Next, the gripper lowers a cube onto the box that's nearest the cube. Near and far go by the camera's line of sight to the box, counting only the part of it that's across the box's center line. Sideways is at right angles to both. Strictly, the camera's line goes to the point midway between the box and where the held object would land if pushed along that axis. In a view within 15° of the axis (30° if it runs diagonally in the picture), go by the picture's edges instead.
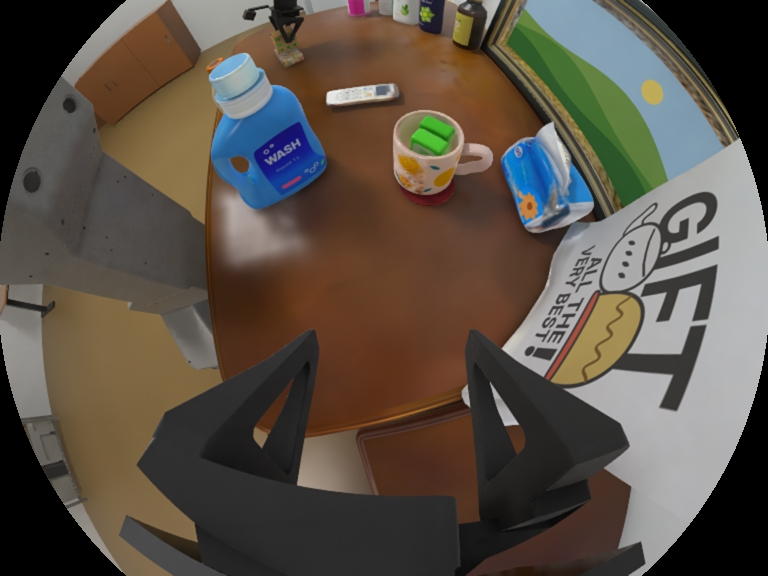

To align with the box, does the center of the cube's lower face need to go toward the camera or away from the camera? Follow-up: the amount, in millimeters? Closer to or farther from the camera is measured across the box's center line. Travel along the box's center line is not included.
Hard to tell from this view: probably between 39.0 mm toward and 9.0 mm toward. A closer look or another angle would help.
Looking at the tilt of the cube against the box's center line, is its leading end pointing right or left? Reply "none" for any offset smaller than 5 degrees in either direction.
none
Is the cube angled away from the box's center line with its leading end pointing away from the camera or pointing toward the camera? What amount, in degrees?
Toward, 2 degrees
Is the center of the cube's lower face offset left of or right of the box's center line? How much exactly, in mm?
Unclear from this view: probably between 0.0 mm and 11.0 mm right. I'd look again from closer, or from another side.
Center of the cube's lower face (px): (287, 47)
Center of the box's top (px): (287, 51)
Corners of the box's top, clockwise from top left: (273, 49), (291, 42), (302, 53), (282, 61)
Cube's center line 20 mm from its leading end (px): (285, 41)
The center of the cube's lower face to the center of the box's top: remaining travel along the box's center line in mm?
Hard to tell at this size: roughly 0 to 53 mm. A closer look would settle it.
